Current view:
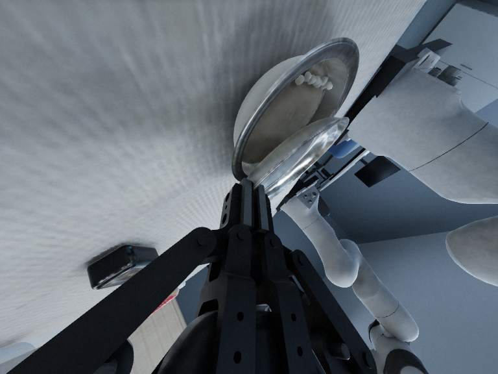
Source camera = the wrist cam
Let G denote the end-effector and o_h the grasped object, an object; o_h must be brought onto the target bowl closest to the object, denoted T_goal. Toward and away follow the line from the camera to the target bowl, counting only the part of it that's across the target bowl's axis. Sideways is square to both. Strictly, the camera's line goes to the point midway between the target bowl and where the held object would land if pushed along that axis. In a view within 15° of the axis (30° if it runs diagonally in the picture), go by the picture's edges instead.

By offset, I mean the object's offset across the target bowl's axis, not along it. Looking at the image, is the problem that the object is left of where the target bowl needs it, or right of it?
It's left of it.
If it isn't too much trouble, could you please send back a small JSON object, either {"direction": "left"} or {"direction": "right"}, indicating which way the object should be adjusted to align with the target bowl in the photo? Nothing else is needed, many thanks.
{"direction": "right"}
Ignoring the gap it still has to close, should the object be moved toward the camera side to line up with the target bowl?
Yes
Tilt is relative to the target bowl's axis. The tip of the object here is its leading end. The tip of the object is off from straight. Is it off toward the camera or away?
toward
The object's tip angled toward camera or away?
toward
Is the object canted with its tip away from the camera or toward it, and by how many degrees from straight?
Tip toward the camera, 5°
